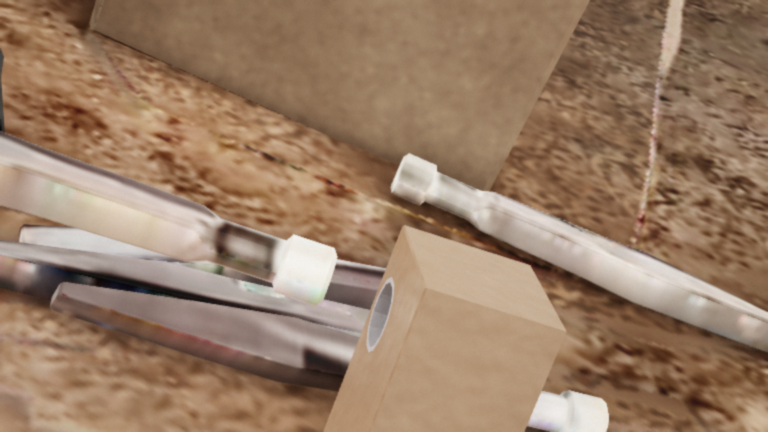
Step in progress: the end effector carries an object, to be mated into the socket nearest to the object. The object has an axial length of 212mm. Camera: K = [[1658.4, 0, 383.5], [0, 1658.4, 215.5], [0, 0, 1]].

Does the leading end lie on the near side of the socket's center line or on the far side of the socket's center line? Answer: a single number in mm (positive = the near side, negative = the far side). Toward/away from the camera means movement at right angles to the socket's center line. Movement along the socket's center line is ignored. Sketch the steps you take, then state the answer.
Leading end at [329, 278], socket at [380, 314]
Gap along the axis ≈ 20.0 mm
Pushed straight in, it lands at [386, 296]
Its miss has a component of 0.8 px to the near side
Scale that way ≈ 0.65 px/mm
Offset = 0.8 / 0.65 = 1.2 mm
So: 1.2

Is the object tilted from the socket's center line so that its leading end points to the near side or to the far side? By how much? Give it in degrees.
near side, 8°

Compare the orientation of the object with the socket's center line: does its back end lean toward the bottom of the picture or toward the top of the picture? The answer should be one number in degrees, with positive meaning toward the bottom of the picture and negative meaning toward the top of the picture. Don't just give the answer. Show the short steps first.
Leading end at [329, 278]
50 mm back along its center line: [185, 230]
If it were straight, that would be at [184, 233]
The difference has a component of 3.6 px toward the top of the picture
At about 3.08 px/mm, that's 3.6 / 3.08 = 1.2 mm
Its back end leans asin(1.2 / 50) = 1° that way, so its leading end points toward the bottom of the picture
So: -1
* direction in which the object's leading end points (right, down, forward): [0.95, 0.32, 0.07]
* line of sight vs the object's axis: 87°
